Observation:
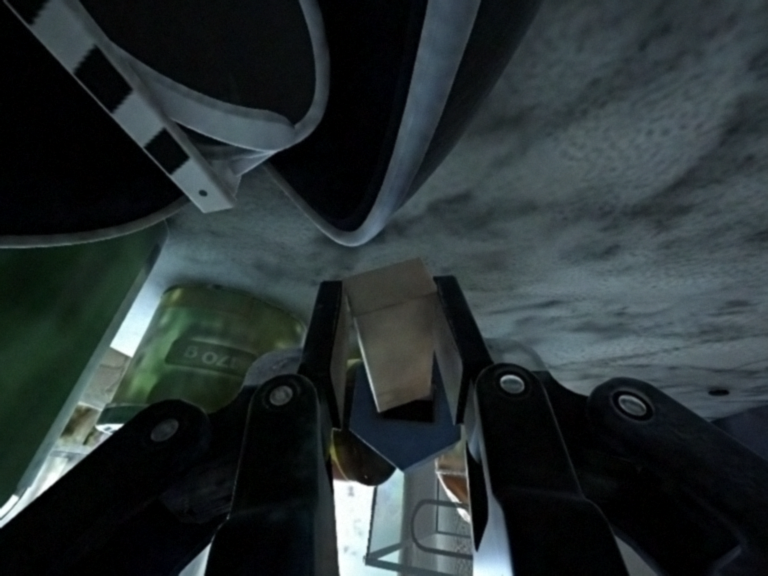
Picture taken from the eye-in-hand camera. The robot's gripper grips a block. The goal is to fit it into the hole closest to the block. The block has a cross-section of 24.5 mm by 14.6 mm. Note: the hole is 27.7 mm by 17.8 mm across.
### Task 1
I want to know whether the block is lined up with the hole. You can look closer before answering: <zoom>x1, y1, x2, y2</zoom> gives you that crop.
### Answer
<zoom>280, 280, 480, 480</zoom>
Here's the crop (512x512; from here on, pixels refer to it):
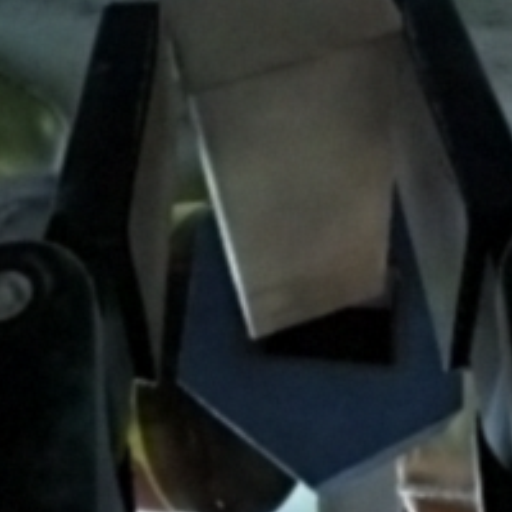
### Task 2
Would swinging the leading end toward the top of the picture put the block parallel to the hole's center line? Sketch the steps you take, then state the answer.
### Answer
Leading end at (305, 279)
50 mm back along its center line: (291, 131)
If it were straight, that would be at (286, 180)
The difference has a component of 49.5 px toward the top of the picture
At about 7.16 px/mm, that's 49.5 / 7.16 = 6.9 mm
Its back end leans asin(6.9 / 50) = 8° that way, so its leading end points toward the bottom of the picture
=> Yes
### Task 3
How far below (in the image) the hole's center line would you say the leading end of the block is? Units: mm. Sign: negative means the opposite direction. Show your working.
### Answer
Leading end at (305, 279), hole at (322, 308)
Gap along the axis ≈ 9.5 mm
Pushed straight in, it lands at (308, 291)
Its miss has a component of 16.9 px toward the top of the picture
Scale that way ≈ 5.48 px/mm
Offset = 16.9 / 5.48 = 3.1 mm
=> -3.1
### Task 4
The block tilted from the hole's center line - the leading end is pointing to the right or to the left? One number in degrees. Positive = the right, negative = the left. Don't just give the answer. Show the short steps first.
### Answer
Leading end at (305, 279)
50 mm back along its center line: (291, 131)
If it were straight, that would be at (286, 180)
The difference has a component of 5.6 px to the right
At about 7.62 px/mm, that's 5.6 / 7.62 = 0.7 mm
Its back end leans asin(0.7 / 50) = 1° that way, so its leading end points to the left
=> -1
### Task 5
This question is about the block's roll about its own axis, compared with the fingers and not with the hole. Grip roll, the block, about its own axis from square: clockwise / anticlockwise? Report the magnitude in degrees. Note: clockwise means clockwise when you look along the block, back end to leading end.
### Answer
Anticlockwise, 15°
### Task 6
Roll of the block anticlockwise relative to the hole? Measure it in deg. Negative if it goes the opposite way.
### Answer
+24
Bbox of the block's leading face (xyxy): [228, 222, 385, 340]
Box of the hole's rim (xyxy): [243, 255, 398, 366]
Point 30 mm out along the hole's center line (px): (315, 265)
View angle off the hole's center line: 12°
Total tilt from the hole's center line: 8°
